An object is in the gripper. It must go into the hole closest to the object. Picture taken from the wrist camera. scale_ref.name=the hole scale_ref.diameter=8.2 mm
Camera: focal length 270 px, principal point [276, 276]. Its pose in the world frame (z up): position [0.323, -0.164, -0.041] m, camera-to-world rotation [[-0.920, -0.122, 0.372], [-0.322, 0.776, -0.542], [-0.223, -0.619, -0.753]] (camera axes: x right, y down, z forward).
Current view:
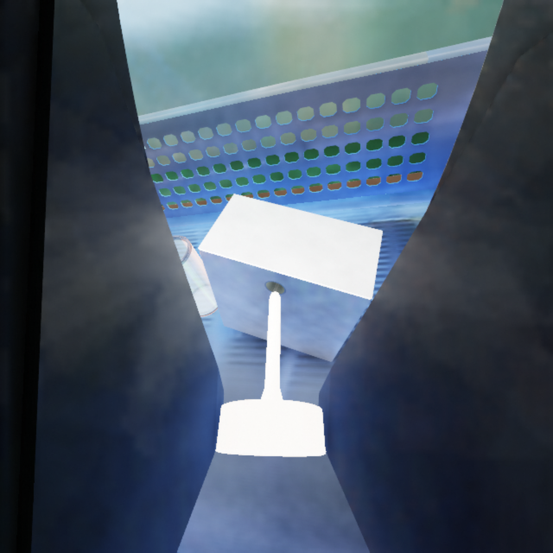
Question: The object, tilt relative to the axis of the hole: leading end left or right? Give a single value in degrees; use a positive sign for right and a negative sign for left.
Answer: -17

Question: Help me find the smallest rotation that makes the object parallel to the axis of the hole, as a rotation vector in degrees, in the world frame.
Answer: [3, 0, -17]

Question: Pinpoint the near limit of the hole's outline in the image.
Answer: [277, 283]

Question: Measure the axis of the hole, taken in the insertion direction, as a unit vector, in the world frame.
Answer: [0.00, -1.00, 0.00]

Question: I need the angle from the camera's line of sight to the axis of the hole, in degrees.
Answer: 60

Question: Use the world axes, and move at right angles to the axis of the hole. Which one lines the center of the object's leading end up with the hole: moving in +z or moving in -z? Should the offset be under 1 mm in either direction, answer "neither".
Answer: +z

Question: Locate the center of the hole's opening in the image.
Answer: [275, 287]

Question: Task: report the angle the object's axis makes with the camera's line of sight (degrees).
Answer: 58

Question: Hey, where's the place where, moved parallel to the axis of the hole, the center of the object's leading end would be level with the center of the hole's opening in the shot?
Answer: [275, 292]

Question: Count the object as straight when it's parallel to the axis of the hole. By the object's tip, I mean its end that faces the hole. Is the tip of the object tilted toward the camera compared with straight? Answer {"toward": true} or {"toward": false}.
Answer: {"toward": false}

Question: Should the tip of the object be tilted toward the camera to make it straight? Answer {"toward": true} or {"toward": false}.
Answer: {"toward": true}

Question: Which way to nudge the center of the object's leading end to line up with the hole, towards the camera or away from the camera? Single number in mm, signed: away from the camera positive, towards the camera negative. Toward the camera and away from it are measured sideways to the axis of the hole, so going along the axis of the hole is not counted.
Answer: -3.5

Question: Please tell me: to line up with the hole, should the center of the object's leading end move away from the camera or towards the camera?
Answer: towards

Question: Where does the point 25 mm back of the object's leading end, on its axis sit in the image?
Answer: [273, 350]

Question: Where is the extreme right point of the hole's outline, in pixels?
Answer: [284, 291]

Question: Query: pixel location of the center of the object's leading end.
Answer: [275, 293]

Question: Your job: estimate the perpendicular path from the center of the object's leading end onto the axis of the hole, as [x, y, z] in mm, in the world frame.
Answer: [-0.7, 0.0, 3.5]

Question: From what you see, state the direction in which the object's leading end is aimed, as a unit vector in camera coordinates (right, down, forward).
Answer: [0.02, -0.81, 0.58]

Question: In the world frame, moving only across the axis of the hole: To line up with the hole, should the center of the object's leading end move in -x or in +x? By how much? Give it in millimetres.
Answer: 0.7 mm -x
